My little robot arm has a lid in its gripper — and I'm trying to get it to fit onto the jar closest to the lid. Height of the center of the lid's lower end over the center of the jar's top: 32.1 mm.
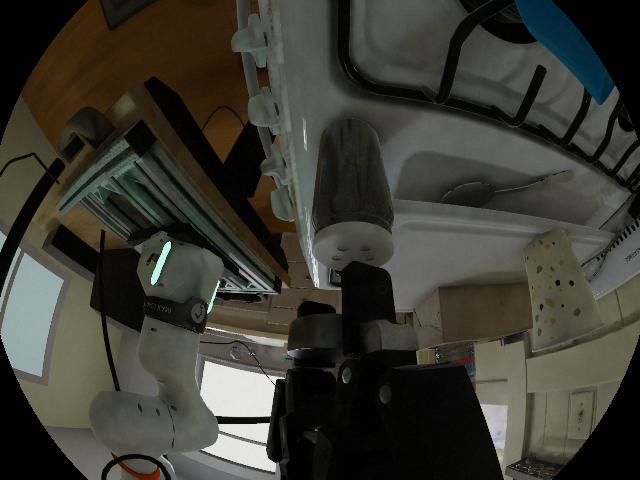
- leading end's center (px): [336, 328]
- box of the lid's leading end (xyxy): [289, 312, 383, 339]
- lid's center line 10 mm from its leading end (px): [335, 349]
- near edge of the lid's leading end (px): [335, 312]
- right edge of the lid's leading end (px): [383, 328]
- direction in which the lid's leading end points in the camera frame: [0.06, -0.78, 0.62]
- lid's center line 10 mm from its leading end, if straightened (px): [335, 349]
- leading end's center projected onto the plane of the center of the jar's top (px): [338, 267]
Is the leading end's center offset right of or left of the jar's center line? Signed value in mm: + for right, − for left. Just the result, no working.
-7.0
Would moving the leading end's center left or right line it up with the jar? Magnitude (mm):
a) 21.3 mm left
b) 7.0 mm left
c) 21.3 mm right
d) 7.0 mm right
d
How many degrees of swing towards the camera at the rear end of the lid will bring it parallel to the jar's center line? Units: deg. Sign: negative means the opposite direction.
-6
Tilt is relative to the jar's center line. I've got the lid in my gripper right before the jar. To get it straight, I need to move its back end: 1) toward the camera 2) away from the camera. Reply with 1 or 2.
2
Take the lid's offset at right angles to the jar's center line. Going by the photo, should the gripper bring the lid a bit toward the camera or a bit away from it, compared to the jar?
A bit toward the camera, 12.5 mm.
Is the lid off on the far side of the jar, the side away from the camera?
Yes
